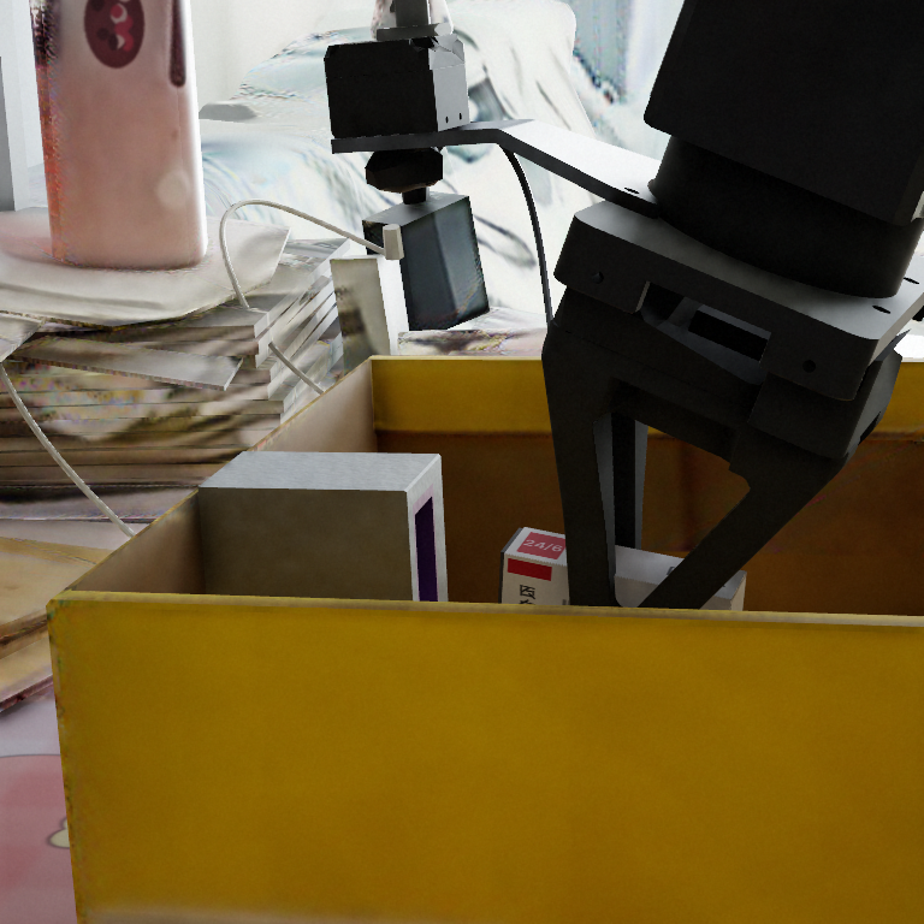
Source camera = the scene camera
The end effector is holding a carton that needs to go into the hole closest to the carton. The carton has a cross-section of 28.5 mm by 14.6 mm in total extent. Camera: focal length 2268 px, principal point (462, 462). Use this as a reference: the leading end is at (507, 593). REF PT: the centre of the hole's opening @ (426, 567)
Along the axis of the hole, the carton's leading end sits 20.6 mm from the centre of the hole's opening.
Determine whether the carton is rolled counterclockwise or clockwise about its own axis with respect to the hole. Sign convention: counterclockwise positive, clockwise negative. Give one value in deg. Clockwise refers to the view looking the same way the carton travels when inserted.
8.8
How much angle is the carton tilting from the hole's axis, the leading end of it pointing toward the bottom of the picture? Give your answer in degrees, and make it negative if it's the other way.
-9.8
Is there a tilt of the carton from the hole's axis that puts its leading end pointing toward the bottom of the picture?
no
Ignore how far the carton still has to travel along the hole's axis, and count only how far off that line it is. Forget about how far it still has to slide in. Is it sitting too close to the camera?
Yes
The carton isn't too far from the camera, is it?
No, it isn't.
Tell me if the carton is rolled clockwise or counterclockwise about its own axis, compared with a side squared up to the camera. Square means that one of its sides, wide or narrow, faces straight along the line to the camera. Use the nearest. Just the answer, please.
counterclockwise
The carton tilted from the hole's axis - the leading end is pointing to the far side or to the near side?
far side
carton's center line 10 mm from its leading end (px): (548, 602)
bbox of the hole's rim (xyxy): [414, 495, 438, 641]
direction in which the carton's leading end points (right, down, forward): [-0.94, -0.18, 0.29]
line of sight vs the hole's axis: 75.7 degrees
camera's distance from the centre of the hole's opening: 53.4 cm
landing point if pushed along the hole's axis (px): (420, 591)
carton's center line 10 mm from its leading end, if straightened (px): (549, 594)
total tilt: 10.4 degrees
